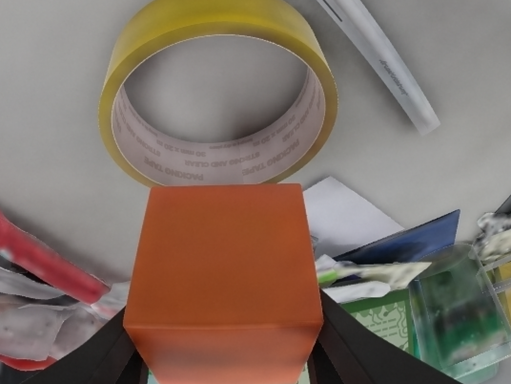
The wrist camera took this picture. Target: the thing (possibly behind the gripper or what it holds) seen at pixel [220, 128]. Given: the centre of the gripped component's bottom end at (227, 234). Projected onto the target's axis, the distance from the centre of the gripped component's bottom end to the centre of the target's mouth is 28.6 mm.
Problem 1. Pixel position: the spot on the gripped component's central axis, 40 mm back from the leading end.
(228, 336)
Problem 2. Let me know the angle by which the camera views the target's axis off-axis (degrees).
43°
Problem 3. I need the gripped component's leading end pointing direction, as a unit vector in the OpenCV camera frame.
[0.00, -0.66, 0.76]
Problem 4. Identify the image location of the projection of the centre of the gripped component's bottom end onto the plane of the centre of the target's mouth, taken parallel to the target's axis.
(221, 173)
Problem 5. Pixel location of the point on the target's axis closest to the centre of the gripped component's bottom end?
(226, 192)
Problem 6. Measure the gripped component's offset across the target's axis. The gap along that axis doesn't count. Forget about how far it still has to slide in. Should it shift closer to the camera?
Yes
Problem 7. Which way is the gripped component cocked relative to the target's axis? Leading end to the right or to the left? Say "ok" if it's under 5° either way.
ok
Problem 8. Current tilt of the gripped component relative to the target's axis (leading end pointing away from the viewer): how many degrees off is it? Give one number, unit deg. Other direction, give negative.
9
